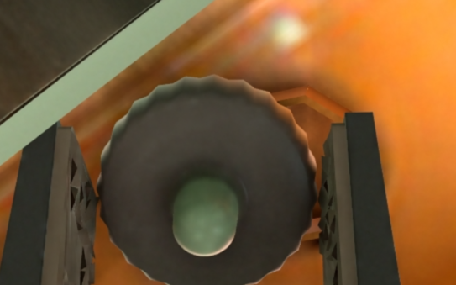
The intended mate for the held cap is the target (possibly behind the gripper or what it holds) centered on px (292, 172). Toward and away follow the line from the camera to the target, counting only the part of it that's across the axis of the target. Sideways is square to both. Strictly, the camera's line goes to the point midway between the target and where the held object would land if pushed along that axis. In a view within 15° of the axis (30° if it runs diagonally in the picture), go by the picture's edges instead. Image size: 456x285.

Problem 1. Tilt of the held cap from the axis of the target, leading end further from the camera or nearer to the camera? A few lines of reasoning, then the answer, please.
If it were straight, the held cap would be seen about 24° from end-on
It's seen about 19° from end-on
Its rear end leans 24 - 19 = 5° nearer to the camera, so its leading end points further from the camera
Final answer: further

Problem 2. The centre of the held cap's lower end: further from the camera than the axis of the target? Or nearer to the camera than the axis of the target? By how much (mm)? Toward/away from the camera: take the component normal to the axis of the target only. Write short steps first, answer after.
Leading end at [209, 177], target at [292, 172]
Gap along the axis ≈ 19.0 mm
Pushed straight on, it lands at [228, 140]
Its miss has a component of 6.1 px nearer to the camera
Scale that way ≈ 4.95 px/mm
Offset = 6.1 / 4.95 = 1.2 mm
Final answer: nearer, 1.2 mm

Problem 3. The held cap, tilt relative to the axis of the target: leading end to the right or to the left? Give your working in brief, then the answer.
Leading end at [209, 177]
20 mm back along its center line: [204, 222]
If it were straight, that would be at [183, 226]
The difference has a component of 18.1 px to the right
At about 6.78 px/mm, that's 18.1 / 6.78 = 2.7 mm
Its rear end leans asin(2.7 / 20) = 8° that way, so its leading end points to the left
Final answer: left
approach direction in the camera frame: [0.10, -0.33, 0.94]
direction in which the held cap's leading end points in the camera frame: [-0.06, -0.29, 0.95]
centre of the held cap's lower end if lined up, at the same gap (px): [280, 213]
